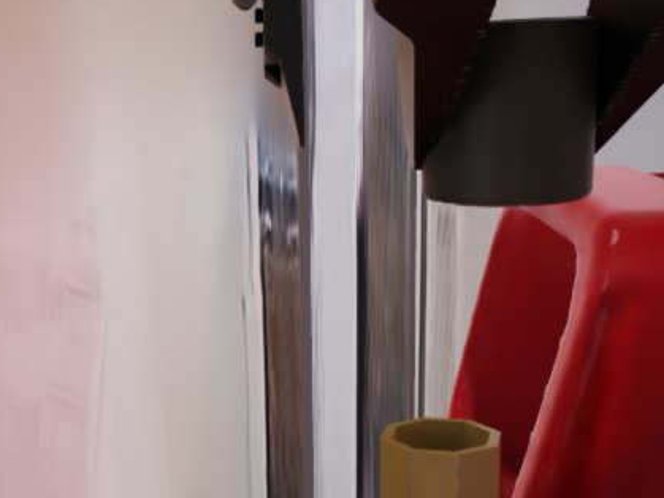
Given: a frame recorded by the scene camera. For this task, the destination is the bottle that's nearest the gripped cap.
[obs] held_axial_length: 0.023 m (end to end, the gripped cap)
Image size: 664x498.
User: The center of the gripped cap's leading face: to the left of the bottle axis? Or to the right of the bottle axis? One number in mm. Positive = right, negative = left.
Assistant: 8.3

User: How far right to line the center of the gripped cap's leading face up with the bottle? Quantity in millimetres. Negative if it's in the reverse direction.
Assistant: -8.3

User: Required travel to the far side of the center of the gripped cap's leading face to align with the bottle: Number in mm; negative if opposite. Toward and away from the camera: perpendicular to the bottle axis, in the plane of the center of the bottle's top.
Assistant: 2.6

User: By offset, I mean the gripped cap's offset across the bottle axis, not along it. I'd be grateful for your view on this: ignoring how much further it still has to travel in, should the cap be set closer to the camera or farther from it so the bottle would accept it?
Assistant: farther

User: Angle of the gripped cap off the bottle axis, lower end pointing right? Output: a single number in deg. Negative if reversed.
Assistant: 0
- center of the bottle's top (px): (439, 435)
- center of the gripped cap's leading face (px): (505, 197)
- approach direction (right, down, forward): [0.04, 0.97, 0.24]
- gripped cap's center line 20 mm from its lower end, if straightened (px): (509, 43)
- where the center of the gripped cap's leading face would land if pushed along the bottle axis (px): (499, 443)
